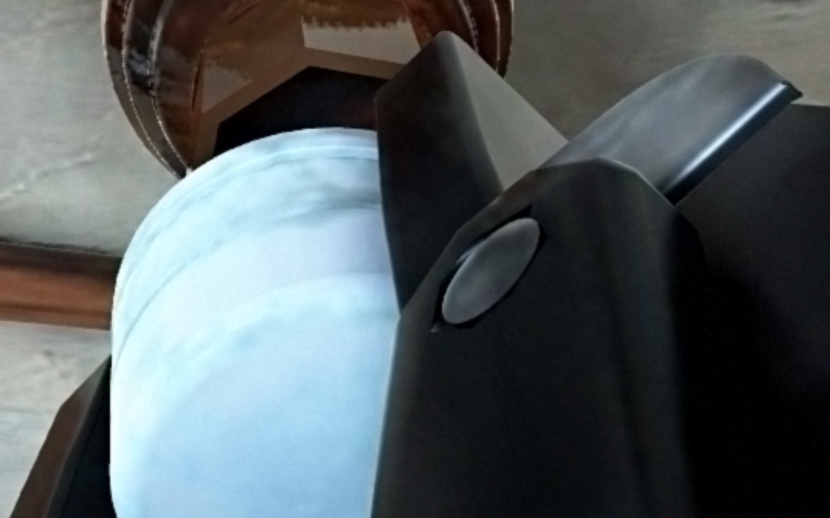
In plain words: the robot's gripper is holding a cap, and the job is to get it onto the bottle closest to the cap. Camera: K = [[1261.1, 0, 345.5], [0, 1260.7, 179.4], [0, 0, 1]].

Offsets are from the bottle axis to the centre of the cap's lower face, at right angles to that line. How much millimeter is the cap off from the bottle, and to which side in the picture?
2.2 mm to the left
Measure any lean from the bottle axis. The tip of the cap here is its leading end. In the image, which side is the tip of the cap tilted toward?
Left
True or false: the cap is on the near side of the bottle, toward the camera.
False
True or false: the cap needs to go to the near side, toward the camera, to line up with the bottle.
True
